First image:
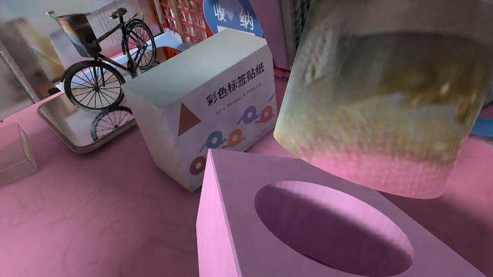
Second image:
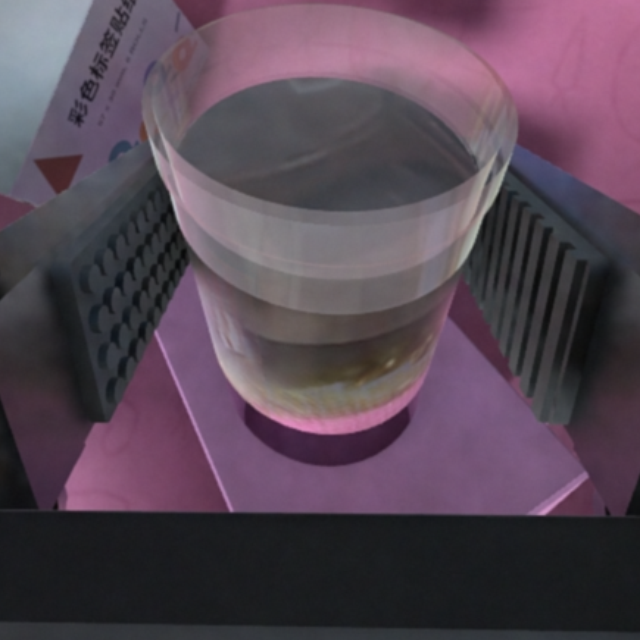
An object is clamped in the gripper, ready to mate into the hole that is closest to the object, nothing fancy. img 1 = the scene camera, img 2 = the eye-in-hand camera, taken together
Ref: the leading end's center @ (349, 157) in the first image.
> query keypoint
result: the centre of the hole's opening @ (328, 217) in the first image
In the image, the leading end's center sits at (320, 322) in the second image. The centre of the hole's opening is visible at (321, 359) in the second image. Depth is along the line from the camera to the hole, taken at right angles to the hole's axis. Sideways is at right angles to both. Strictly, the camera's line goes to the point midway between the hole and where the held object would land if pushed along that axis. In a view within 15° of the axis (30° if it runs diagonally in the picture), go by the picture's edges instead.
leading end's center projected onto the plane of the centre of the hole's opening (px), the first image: (330, 221)
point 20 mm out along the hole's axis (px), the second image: (317, 320)
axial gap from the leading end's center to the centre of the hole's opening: 2.32 cm
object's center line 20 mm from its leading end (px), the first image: (371, 97)
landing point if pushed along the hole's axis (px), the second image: (323, 368)
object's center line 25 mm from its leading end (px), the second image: (321, 253)
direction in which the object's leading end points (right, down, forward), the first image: [-0.24, 0.93, 0.26]
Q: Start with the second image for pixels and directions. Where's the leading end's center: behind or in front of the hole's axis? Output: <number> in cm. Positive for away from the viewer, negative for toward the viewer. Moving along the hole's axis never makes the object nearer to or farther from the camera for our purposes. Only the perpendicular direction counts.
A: -0.28
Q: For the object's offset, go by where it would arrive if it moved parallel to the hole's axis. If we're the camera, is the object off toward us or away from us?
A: toward us
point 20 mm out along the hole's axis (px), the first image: (344, 164)
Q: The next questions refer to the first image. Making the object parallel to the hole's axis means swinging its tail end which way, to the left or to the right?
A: left
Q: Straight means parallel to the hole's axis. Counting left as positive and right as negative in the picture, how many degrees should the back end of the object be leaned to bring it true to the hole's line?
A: 3°
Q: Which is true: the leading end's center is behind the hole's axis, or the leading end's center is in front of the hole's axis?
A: in front
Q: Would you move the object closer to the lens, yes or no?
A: No
